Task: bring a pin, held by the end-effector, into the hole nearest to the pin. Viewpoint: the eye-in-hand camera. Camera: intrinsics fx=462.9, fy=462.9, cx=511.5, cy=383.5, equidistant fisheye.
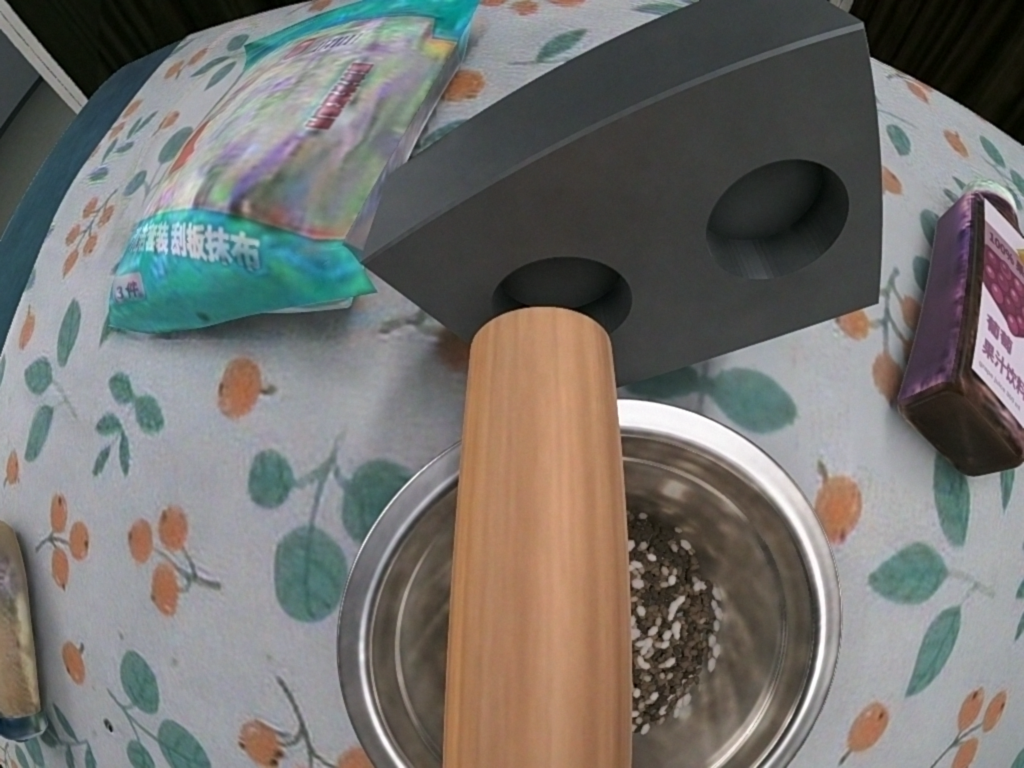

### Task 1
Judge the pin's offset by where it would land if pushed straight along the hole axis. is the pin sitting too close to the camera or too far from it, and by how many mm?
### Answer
too far from the camera, 1.0 mm
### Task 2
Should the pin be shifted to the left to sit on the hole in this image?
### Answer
No
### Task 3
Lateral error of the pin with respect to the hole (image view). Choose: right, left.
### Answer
Left
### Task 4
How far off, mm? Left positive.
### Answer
4.4 mm
